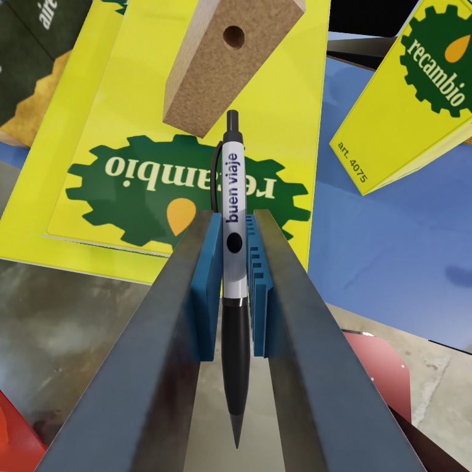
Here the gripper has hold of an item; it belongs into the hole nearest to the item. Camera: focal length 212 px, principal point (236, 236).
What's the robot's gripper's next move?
Tilt the item's rear end 8° to the near side, pivoting on its leading end. Move the item 8.8 mm to the near side. Then push it straight in.
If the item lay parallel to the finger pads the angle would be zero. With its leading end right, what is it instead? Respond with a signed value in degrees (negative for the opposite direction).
0
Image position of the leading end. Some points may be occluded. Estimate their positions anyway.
(232, 113)
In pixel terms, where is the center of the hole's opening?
(233, 38)
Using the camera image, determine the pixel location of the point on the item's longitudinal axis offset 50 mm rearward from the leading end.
(234, 228)
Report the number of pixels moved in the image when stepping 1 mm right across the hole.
2.4
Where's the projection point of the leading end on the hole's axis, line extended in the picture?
(233, 95)
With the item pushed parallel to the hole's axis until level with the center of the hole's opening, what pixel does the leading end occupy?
(232, 60)
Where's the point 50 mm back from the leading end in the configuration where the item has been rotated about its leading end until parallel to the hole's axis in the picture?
(232, 225)
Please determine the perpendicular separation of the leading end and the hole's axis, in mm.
8.8 mm
